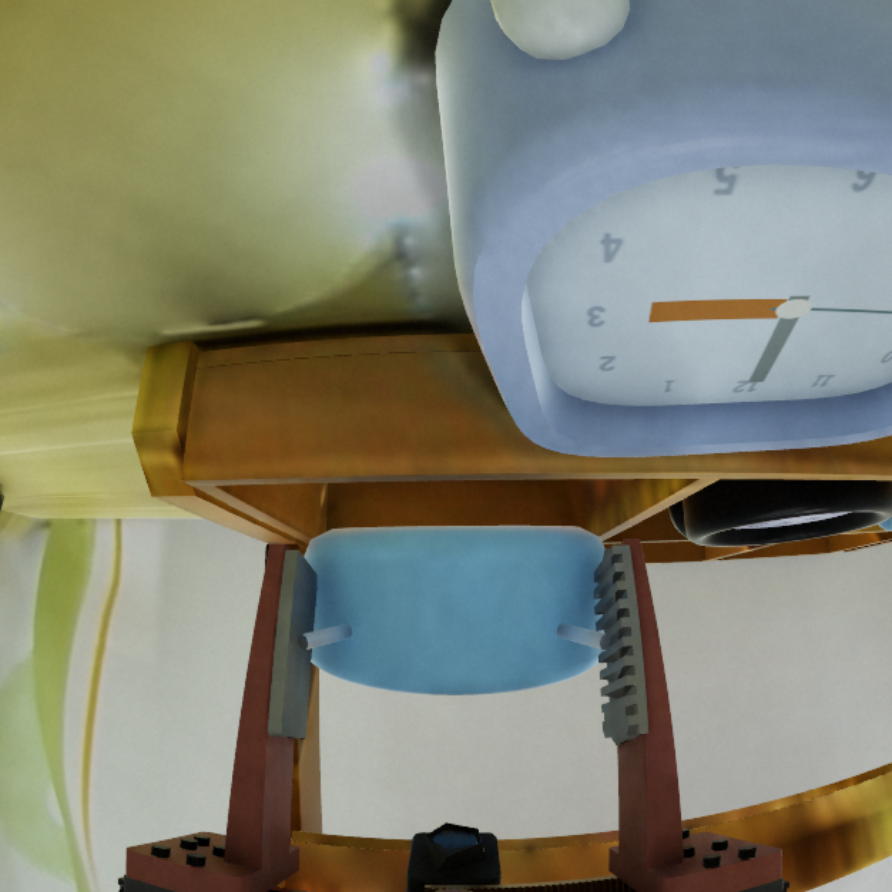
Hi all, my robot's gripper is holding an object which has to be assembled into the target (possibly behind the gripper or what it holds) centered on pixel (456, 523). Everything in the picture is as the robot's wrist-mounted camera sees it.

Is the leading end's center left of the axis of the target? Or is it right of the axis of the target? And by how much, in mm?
0 mm
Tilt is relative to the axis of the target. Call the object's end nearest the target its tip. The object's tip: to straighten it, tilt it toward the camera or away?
Away, by 8°.
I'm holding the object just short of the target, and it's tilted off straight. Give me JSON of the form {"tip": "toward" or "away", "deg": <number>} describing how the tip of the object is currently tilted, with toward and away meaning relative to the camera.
{"tip": "toward", "deg": 8}
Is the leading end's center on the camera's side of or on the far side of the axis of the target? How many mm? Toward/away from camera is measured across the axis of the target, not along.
Unclear from this view: probably between 33 mm to the camera's side and 20 mm to the camera's side. A closer look or another angle would help.
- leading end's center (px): (455, 529)
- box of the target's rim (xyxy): [213, 480, 703, 545]
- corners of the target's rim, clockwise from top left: (213, 484), (703, 480), (585, 543), (321, 545)
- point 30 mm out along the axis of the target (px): (457, 610)
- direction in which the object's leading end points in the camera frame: [-0.01, -1.00, 0.07]
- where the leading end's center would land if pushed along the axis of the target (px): (455, 508)
